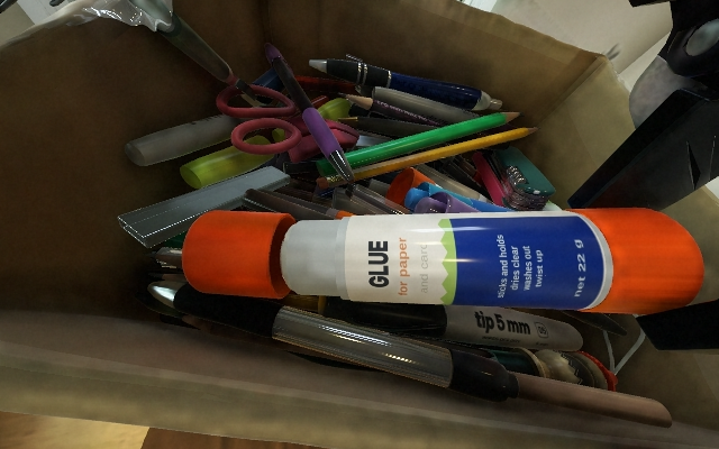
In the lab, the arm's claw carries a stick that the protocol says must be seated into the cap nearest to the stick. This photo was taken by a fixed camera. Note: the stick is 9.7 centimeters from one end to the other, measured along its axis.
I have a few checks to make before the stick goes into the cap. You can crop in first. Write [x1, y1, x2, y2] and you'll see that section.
[150, 79, 520, 449]
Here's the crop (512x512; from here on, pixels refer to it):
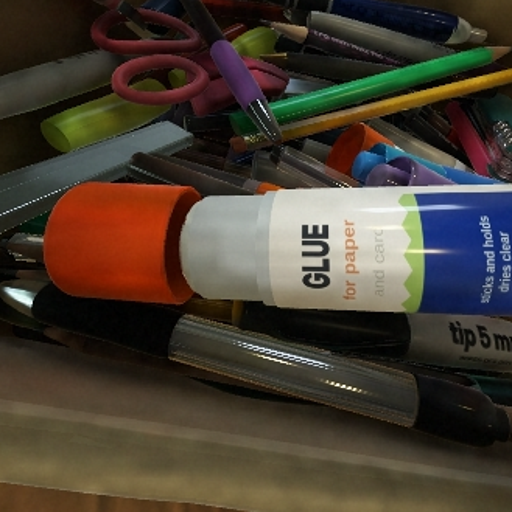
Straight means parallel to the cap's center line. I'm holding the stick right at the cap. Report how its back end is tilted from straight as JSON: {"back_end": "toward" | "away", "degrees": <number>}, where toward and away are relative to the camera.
{"back_end": "toward", "degrees": 7.3}
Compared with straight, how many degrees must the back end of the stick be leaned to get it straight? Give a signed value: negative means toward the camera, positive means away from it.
+7.3°
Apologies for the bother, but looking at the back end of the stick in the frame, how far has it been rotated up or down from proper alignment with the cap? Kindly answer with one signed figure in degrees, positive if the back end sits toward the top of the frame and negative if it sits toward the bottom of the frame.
+2.9°
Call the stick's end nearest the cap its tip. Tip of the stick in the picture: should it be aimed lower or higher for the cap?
higher
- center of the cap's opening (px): (189, 243)
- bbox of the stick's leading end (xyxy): [176, 200, 219, 294]
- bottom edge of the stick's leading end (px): (199, 293)
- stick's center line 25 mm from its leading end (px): (302, 244)
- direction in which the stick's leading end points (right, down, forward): [-0.98, 0.04, 0.19]
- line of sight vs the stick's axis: 62.9°
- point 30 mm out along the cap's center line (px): (315, 248)
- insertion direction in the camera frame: [-1.00, -0.03, 0.07]
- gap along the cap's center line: 2 mm
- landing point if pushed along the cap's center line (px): (191, 246)
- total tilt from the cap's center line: 7.8°
